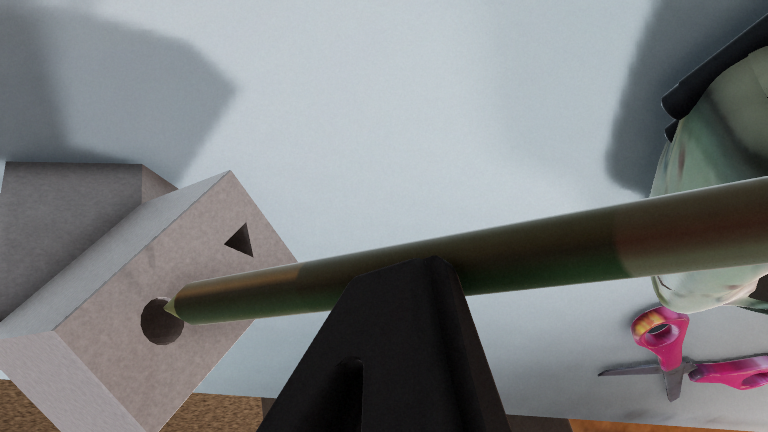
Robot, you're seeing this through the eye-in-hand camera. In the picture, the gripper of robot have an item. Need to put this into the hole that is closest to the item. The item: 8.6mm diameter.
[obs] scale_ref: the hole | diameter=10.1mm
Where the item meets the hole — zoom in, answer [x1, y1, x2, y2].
[80, 230, 240, 390]
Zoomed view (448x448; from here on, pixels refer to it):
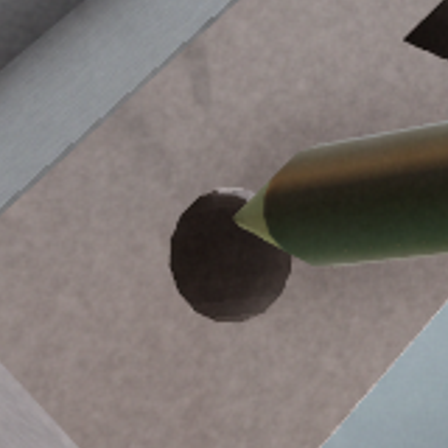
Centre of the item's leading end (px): (238, 218)
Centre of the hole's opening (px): (232, 254)
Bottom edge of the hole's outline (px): (241, 322)
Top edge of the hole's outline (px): (223, 187)
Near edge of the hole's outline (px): (169, 265)
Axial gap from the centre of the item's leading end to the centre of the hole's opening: 0.25 cm
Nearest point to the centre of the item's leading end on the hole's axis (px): (249, 252)
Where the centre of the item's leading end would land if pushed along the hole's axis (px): (221, 221)
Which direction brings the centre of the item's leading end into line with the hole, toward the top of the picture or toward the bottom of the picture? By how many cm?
Down, 0.26 cm
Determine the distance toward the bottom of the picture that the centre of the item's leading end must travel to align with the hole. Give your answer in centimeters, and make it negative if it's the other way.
0.26
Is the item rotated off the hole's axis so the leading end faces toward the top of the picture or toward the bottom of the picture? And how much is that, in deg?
Up, 1°
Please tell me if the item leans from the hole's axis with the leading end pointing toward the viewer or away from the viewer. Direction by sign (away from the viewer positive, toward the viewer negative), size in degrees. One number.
-1
